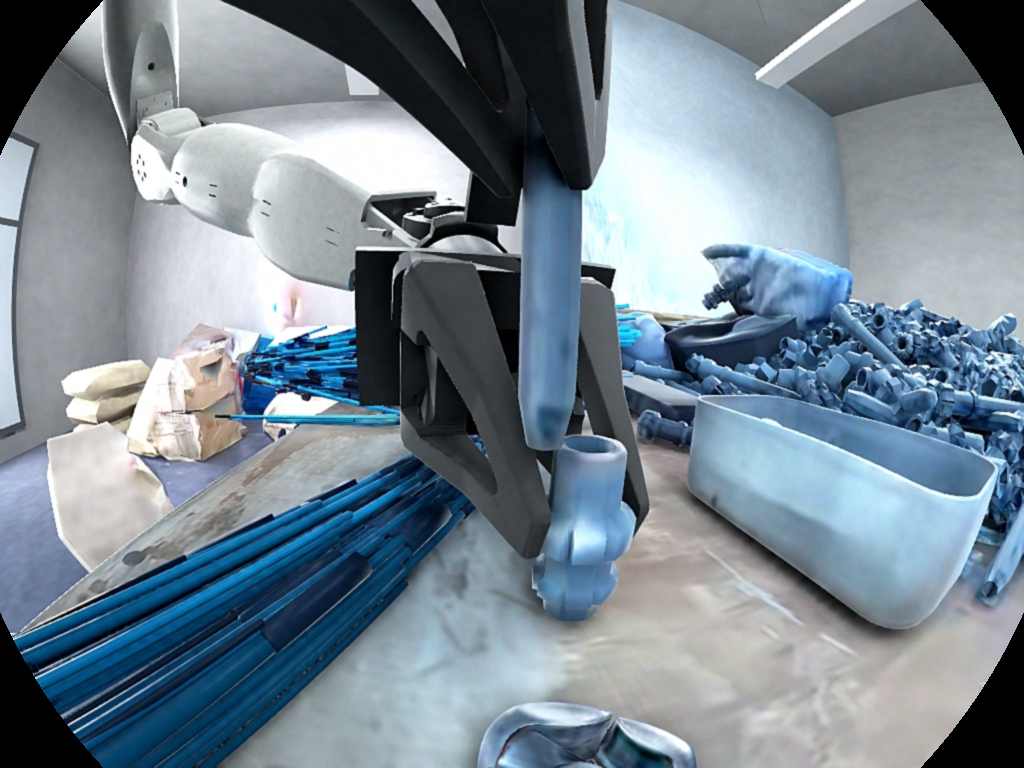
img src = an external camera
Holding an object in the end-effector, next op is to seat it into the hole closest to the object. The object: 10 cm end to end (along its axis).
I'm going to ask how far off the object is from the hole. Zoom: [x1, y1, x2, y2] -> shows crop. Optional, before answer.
[320, 210, 640, 530]
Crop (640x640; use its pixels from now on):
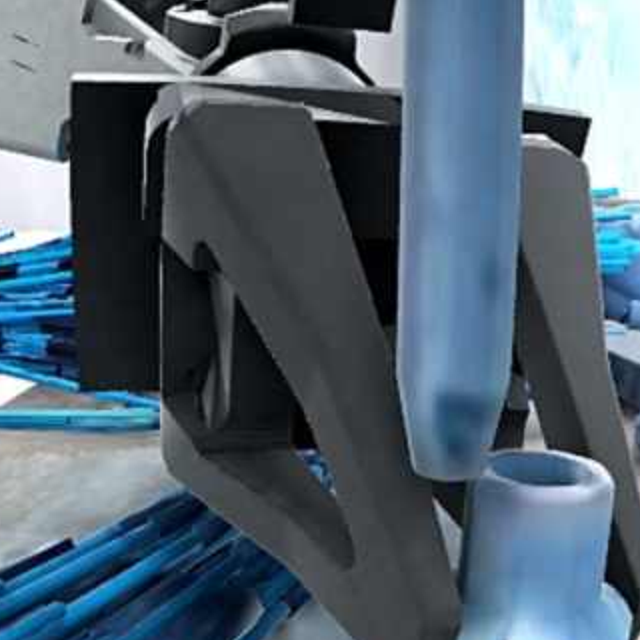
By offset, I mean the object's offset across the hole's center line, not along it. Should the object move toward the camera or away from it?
away
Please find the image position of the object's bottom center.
(448, 469)
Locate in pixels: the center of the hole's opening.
(541, 469)
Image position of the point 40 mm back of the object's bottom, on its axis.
(463, 33)
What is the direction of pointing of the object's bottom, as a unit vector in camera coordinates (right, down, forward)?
[-0.03, 0.98, 0.18]
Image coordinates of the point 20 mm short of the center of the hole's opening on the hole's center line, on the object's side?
(555, 271)
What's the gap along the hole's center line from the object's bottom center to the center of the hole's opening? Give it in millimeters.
1 mm
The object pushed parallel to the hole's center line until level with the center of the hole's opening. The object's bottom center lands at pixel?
(447, 482)
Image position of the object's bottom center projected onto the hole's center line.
(542, 456)
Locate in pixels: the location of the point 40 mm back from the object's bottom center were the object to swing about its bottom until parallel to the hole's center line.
(465, 34)
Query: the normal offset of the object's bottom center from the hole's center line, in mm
11 mm
